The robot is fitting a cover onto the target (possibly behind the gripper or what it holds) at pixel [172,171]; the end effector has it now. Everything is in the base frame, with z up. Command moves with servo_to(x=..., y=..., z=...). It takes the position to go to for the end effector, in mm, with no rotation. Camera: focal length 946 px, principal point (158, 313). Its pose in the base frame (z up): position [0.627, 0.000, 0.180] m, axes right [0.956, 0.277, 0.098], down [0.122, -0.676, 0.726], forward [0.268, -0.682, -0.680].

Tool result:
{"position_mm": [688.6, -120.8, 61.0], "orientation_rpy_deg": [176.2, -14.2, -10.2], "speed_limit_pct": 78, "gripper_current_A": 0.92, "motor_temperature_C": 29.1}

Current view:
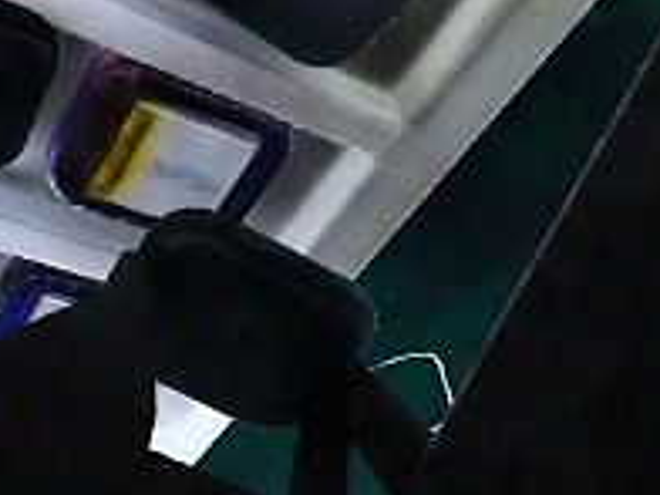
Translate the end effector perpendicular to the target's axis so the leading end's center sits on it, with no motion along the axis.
servo_to(x=679.4, y=-116.6, z=61.0)
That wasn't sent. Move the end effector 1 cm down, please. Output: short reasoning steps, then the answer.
Now at [688.6, -120.8, 61.0]
Move by [0.0, 0.0, -10.0]
x: 688.6 + 0.0 = 688.6
y: -120.8 + 0.0 = -120.8
z: 61.0 - 10.0 = 51.0
=> servo_to(x=688.6, y=-120.8, z=51.0)
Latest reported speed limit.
78%
